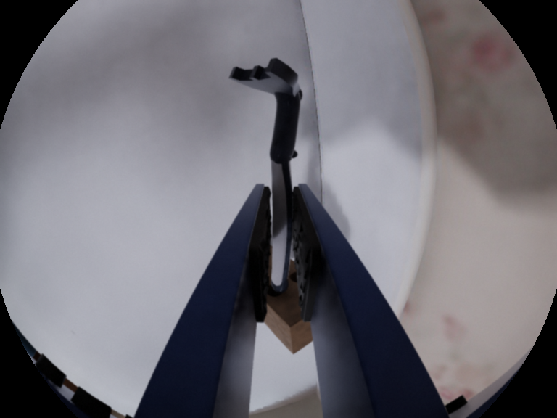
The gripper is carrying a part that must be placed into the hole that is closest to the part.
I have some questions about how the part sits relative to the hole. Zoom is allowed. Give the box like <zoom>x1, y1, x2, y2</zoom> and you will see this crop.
<zoom>250, 220, 350, 320</zoom>
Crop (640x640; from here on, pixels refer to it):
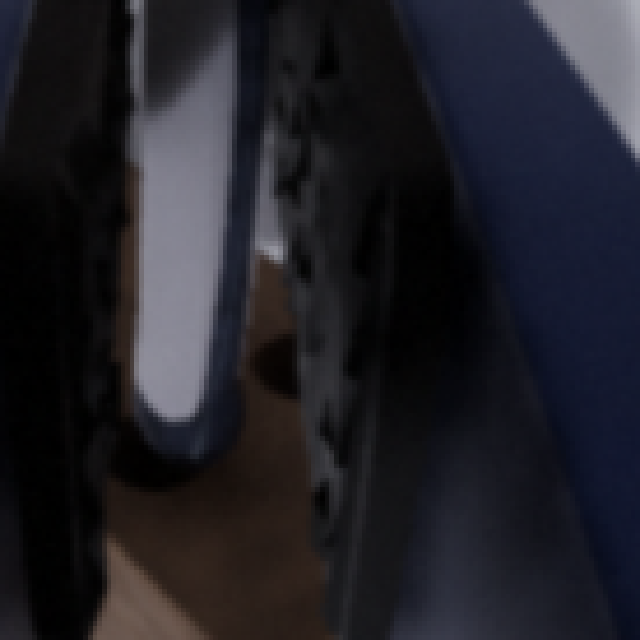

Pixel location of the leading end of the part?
[188, 436]

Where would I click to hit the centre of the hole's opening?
[153, 449]

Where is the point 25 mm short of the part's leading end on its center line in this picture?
[191, 272]

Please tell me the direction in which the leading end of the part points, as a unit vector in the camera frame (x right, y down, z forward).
[-0.01, 0.82, 0.57]

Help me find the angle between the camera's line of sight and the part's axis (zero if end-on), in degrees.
32.5

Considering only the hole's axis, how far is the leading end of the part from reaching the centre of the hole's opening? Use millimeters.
1.8 mm

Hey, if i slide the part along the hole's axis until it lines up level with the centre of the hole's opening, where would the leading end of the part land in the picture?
[190, 449]

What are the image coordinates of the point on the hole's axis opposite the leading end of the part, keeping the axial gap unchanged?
[151, 436]

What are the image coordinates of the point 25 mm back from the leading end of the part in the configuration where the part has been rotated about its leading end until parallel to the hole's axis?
[158, 224]

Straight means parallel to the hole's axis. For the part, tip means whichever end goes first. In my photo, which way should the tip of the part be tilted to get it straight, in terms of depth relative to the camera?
Toward the camera

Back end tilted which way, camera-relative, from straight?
Toward the camera.

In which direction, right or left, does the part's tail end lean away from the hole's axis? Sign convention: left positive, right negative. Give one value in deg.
-4.6

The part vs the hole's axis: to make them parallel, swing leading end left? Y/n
No

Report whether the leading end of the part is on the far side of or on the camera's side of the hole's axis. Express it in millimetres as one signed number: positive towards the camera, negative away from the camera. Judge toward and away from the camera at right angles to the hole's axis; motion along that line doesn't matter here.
0.8

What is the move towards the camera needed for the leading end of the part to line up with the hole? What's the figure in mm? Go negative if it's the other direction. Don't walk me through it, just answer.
-0.8

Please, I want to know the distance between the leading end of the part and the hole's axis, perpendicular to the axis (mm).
3.6
